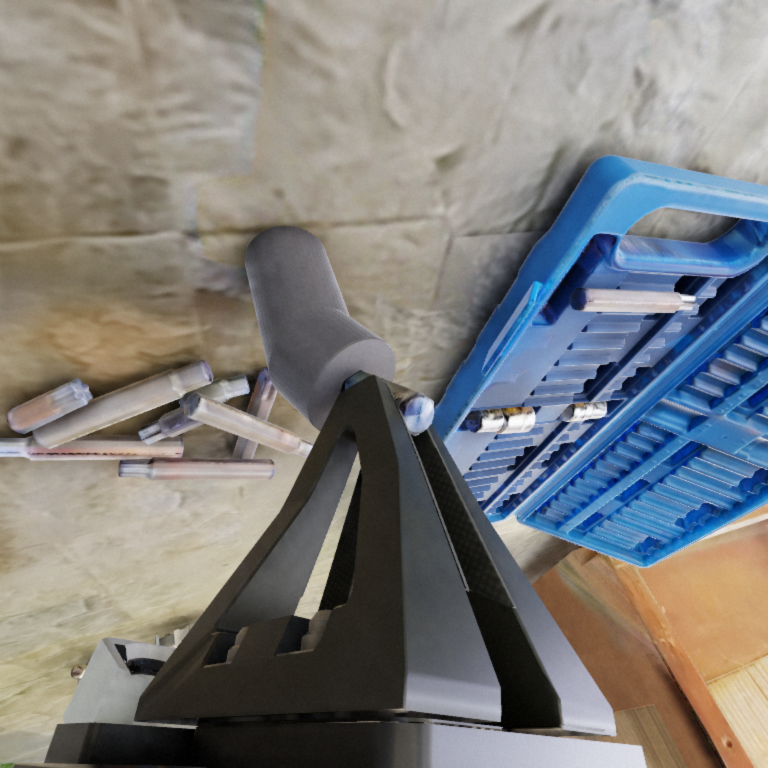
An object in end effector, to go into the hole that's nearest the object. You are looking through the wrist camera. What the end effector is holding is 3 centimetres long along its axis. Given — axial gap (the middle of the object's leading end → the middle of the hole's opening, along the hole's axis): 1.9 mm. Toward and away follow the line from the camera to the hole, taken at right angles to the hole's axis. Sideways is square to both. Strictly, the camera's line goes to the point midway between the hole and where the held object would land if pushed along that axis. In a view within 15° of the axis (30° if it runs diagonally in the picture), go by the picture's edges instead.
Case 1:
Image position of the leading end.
(359, 388)
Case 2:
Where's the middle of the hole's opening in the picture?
(354, 388)
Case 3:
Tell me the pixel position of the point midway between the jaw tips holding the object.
(380, 400)
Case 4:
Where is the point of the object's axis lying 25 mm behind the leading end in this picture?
(407, 410)
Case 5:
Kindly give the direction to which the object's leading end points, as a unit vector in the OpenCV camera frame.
[-0.53, -0.21, 0.82]
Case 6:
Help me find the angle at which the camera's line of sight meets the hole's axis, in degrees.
53 deg
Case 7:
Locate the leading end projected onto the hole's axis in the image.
(358, 391)
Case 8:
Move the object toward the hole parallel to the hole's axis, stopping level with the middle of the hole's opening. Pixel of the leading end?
(355, 385)
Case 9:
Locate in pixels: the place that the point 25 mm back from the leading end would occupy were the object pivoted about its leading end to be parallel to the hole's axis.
(418, 437)
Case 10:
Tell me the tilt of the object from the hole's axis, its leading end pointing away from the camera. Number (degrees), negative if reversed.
+22
